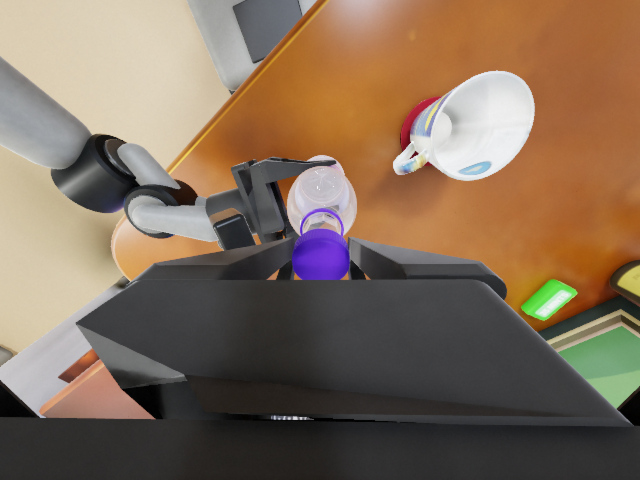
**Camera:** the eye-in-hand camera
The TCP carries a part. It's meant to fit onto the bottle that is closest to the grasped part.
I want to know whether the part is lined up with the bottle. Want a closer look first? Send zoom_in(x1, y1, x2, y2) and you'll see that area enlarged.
zoom_in(270, 200, 370, 300)
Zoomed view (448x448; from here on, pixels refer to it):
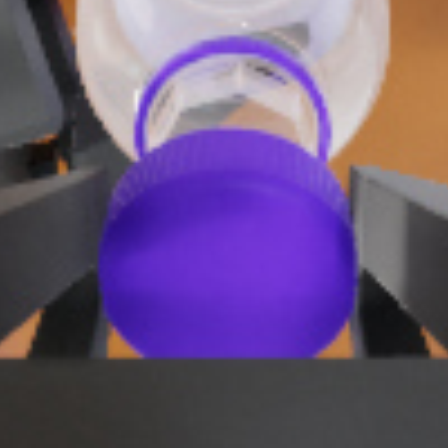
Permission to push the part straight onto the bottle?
Not yet. Swing the part's rear end 8° nearer to the camera, pivoting on its leading end. Then push it straight on.
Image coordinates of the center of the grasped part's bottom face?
(228, 231)
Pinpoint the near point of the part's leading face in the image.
(229, 125)
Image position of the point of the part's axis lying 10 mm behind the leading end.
(228, 284)
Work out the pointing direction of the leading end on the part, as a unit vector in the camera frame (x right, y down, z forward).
[0.01, -0.55, 0.83]
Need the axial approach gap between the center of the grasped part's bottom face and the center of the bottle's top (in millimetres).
20 mm
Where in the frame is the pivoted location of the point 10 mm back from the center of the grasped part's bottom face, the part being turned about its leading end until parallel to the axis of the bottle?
(228, 274)
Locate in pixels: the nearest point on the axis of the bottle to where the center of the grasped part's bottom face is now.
(232, 235)
